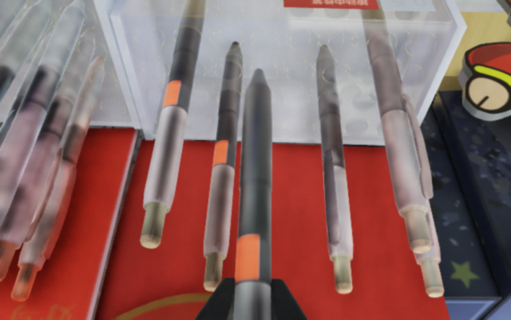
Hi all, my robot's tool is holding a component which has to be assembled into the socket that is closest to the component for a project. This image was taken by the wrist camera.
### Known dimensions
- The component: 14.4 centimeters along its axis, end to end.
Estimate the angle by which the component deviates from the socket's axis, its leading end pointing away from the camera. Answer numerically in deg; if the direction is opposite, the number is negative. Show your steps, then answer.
If it were straight, the component would be seen about 38° from end-on
It's seen about 39° from end-on
Its rear end leans 39 - 38 = 1° away from the camera, so its leading end points toward the camera
Answer: -1

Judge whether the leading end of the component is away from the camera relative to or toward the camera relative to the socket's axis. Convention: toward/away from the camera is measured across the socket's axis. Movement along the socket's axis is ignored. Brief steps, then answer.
Leading end at [258, 70], socket at [265, 41]
Gap along the axis ≈ 23.5 mm
Pushed straight in, it lands at [259, 36]
Its miss has a component of 4.6 px toward the camera
Scale that way ≈ 1.96 px/mm
Offset = 4.6 / 1.96 = 2.3 mm
Answer: Toward

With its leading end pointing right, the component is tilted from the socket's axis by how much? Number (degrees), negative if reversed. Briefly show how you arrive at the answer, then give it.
Leading end at [258, 70]
50 mm back along its center line: [256, 169]
If it were straight, that would be at [255, 167]
The difference has a component of 0.2 px right
At about 3.05 px/mm, that's 0.2 / 3.05 = 0.1 mm
Its rear end leans asin(0.1 / 50) = 0° that way
Answer: 0

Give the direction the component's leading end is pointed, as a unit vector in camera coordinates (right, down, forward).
[0.02, -0.78, 0.62]
